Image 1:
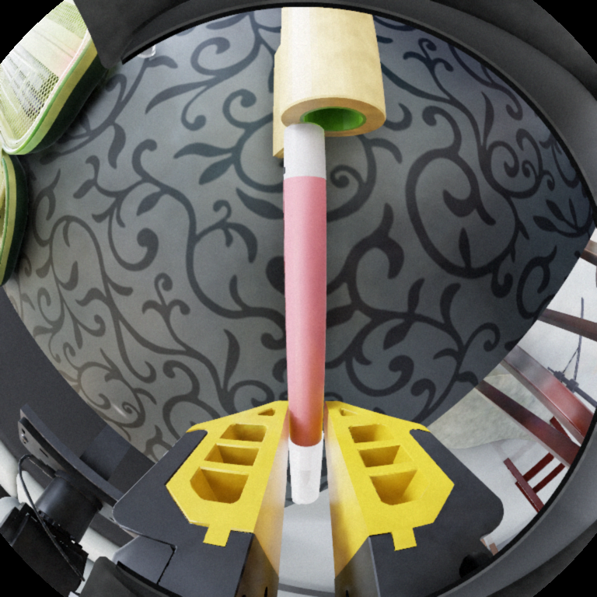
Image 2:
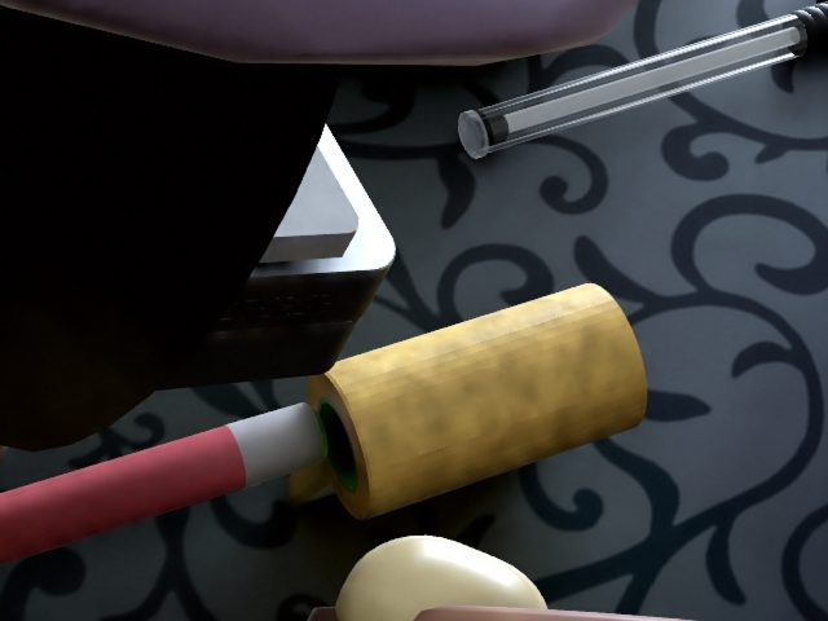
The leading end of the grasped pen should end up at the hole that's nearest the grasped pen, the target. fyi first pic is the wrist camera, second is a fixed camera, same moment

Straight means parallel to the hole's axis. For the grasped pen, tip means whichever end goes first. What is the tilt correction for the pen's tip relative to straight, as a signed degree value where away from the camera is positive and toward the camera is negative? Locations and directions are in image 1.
-1.6°
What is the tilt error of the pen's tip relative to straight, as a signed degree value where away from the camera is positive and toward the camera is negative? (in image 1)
+1.6°
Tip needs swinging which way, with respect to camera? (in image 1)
Toward the camera.
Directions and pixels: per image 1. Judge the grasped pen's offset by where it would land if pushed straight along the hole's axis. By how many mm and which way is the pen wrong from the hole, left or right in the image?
8 mm left
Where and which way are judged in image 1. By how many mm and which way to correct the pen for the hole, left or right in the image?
8 mm right
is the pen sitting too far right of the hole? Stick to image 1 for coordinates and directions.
no
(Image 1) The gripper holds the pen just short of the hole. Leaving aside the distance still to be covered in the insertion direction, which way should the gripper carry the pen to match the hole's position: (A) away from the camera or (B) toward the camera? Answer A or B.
B
